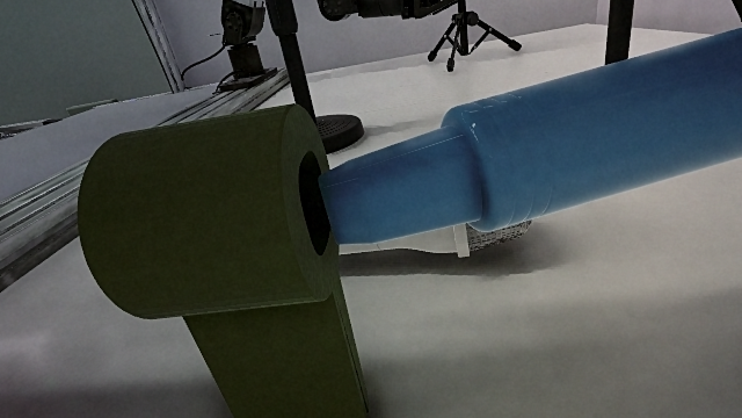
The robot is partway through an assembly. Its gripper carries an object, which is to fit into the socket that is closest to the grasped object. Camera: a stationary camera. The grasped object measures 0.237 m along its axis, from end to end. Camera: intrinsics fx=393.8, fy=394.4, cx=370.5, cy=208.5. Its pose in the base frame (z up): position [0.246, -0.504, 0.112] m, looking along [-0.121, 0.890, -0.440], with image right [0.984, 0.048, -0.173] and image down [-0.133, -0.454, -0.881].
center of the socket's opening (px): (316, 202)
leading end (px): (326, 211)
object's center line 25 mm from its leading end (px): (423, 183)
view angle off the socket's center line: 75 degrees
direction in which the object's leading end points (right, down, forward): [-0.96, 0.27, -0.09]
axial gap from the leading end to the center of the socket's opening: 2.1 mm
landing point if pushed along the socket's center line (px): (318, 212)
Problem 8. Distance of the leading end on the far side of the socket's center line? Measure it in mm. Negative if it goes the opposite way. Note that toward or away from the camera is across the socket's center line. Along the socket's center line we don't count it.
+0.5
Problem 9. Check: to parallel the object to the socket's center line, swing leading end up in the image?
yes
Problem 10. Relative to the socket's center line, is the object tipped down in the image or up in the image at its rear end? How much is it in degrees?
up, 8 degrees
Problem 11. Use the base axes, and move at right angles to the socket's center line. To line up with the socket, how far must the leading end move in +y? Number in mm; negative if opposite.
+0.6
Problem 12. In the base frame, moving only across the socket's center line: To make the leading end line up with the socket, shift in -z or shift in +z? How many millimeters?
+z, 2.5 mm
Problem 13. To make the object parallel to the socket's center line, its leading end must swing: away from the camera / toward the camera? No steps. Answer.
away
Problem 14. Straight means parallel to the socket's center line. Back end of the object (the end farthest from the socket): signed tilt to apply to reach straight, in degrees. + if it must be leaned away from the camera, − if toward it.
-12°
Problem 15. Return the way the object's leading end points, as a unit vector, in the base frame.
[-0.97, -0.25, -0.04]
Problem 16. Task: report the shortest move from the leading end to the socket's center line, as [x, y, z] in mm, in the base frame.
[0.0, 0.6, 2.5]
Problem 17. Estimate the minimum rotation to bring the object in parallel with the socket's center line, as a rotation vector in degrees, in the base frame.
[0, 2, -15]
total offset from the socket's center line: 2.5 mm
